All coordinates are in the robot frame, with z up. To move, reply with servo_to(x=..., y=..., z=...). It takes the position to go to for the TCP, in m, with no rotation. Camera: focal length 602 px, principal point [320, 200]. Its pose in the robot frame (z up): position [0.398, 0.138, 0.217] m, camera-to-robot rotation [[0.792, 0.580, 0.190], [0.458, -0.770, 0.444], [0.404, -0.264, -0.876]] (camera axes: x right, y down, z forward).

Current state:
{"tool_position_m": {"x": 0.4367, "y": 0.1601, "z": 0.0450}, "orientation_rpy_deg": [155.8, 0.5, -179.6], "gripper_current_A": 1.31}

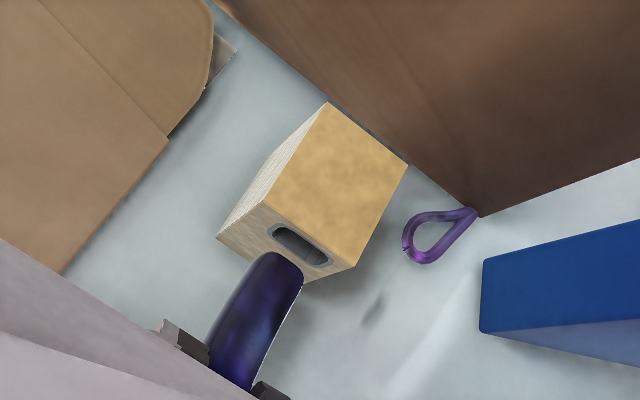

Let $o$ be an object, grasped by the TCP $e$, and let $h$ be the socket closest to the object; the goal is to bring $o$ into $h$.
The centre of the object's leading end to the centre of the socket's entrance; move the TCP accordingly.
servo_to(x=0.4384, y=0.1671, z=0.0455)
